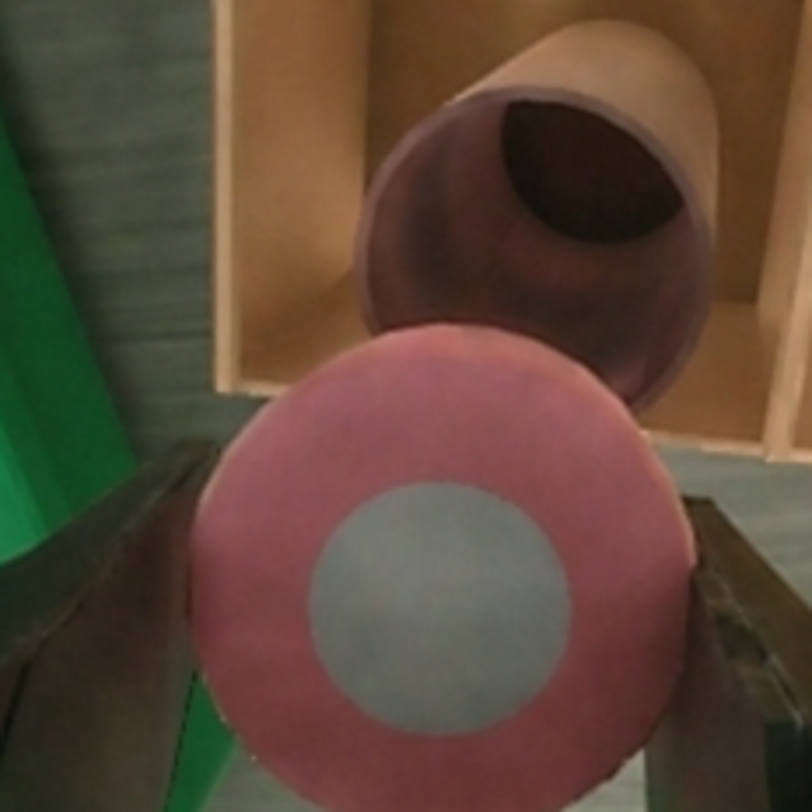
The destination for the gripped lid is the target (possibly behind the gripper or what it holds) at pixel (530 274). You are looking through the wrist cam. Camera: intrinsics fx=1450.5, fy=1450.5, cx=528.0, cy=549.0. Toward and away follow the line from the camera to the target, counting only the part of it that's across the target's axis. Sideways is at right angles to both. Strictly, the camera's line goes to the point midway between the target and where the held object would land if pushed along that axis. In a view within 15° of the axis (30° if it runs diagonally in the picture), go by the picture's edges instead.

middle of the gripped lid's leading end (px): [453, 548]
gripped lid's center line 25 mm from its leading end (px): [439, 610]
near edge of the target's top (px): [611, 102]
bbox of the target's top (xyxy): [354, 86, 713, 444]
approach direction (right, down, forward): [0.12, -0.40, 0.91]
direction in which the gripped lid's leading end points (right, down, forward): [-0.01, -0.21, 0.98]
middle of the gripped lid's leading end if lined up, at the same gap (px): [491, 347]
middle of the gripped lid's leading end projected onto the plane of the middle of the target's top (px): [497, 445]

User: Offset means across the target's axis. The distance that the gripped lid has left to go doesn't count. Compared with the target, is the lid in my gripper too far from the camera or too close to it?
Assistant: It's too far from the camera.

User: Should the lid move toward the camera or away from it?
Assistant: toward

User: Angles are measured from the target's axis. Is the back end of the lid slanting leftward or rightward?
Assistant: It slants rightward.

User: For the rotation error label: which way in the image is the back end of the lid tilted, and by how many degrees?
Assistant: Right, 1.9°

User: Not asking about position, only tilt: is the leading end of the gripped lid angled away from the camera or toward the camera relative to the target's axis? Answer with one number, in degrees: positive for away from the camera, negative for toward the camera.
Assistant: 13.4

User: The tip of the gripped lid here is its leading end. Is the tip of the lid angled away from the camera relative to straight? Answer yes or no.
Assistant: yes
